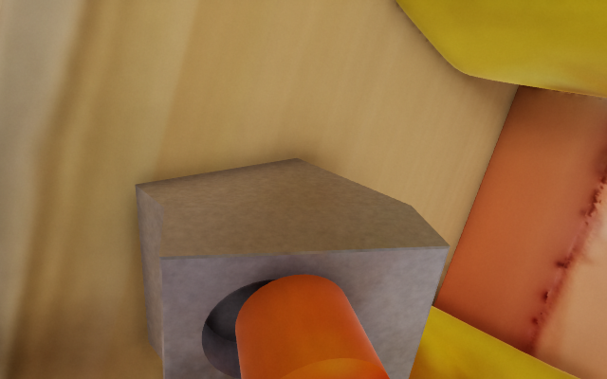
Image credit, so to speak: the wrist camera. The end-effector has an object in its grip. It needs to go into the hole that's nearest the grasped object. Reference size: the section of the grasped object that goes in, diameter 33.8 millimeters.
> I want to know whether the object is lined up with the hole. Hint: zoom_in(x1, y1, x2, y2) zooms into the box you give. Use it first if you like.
zoom_in(180, 69, 490, 379)
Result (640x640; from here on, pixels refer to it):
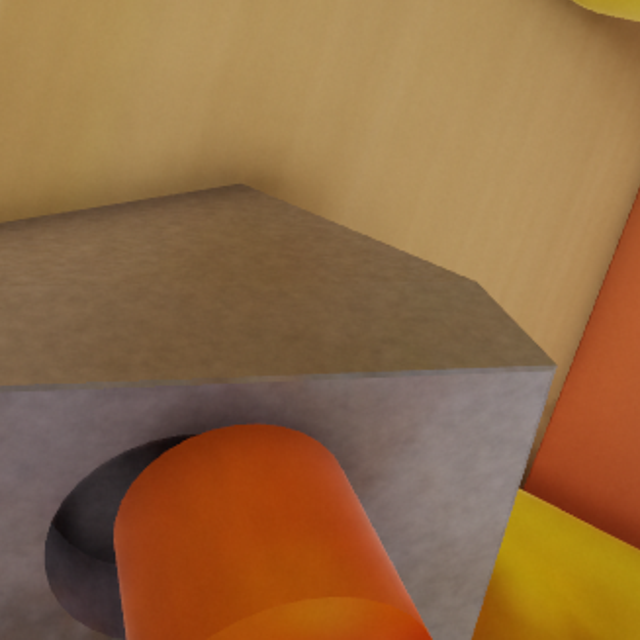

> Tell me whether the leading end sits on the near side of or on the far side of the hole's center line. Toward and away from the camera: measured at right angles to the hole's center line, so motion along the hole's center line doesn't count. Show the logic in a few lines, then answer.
Leading end at [234, 521], hole at [181, 544]
Gap along the axis ≈ 0.3 mm
Pushed straight in, it lands at [233, 519]
Its miss has a component of 8.8 px to the near side
Scale that way ≈ 5.29 px/mm
Offset = 8.8 / 5.29 = 1.7 mm
=> near side

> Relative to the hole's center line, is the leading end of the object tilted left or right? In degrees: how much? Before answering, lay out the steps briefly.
Leading end at [234, 521]
10 mm back along its center line: [250, 576]
If it were straight, that would be at [251, 576]
The difference has a component of 0.2 px left
At about 7.86 px/mm, that's 0.2 / 7.86 = 0.0 mm
Its tail end leans asin(0.0 / 10) = 0° that way
=> 0°
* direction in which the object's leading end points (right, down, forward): [-0.23, -0.44, 0.87]
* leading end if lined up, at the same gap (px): [181, 546]
